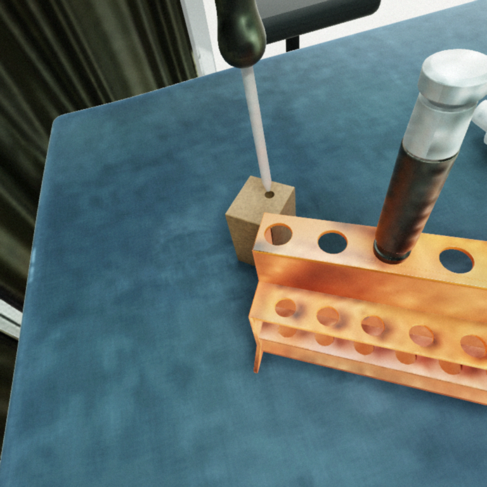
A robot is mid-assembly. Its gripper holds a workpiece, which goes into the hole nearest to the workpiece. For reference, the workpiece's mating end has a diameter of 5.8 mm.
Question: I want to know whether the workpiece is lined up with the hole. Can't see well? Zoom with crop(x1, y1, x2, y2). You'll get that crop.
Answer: crop(220, 120, 320, 220)
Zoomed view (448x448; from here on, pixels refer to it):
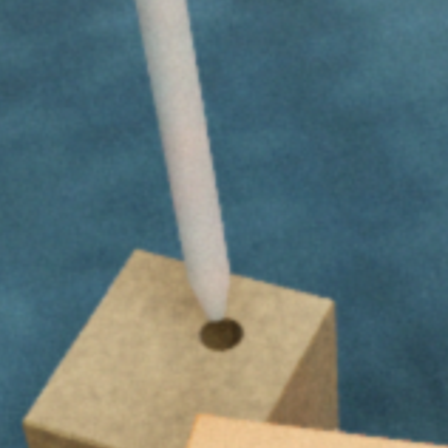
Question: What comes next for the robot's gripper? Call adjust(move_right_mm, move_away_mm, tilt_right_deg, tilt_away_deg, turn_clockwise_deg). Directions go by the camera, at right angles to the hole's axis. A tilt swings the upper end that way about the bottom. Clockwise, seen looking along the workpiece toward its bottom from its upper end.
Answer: adjust(0.4, -0.1, 2, -5, 0)
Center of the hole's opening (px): (221, 334)
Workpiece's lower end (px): (215, 314)
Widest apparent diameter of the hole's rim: 44 px
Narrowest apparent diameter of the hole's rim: 33 px
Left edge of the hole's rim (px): (198, 337)
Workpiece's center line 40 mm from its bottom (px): (172, 67)
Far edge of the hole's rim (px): (219, 318)
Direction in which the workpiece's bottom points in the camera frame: [0.19, 0.63, 0.75]
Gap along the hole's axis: 4 mm
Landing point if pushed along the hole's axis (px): (218, 334)
